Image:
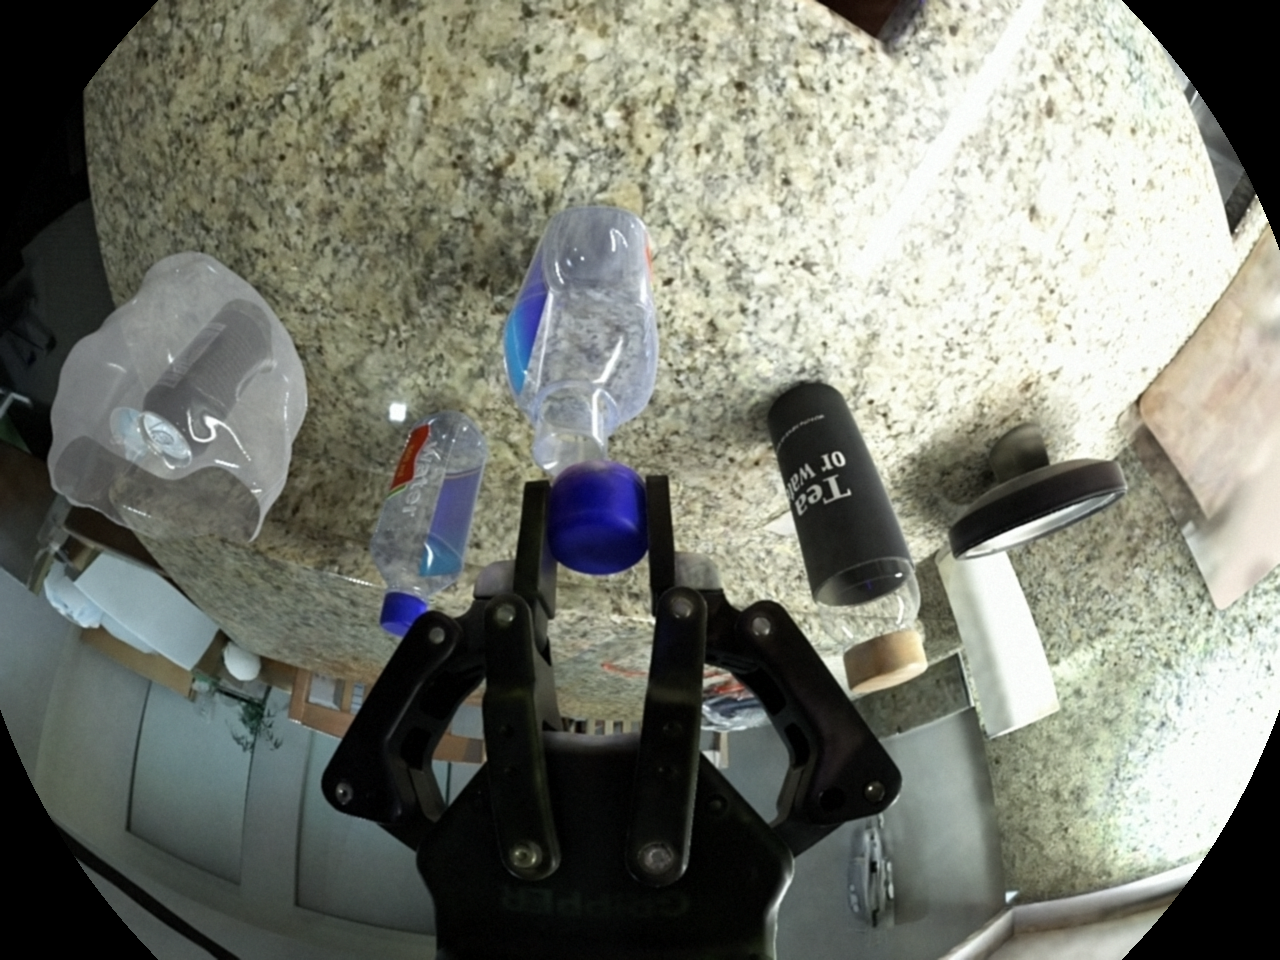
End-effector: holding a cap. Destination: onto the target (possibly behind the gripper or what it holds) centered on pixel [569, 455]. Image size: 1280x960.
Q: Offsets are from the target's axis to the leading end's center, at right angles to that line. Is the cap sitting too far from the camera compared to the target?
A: Yes

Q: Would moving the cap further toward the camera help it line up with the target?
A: Yes

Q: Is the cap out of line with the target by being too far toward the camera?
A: No

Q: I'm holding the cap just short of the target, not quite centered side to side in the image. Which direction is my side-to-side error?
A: Rightward.

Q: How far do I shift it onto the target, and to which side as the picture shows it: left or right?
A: 10.4 mm to the left

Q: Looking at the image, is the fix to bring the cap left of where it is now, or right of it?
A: The fix is to bring it left.

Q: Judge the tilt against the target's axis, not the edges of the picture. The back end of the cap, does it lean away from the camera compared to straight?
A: No

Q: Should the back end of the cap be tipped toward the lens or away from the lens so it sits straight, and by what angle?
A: Away from the lens, 6°
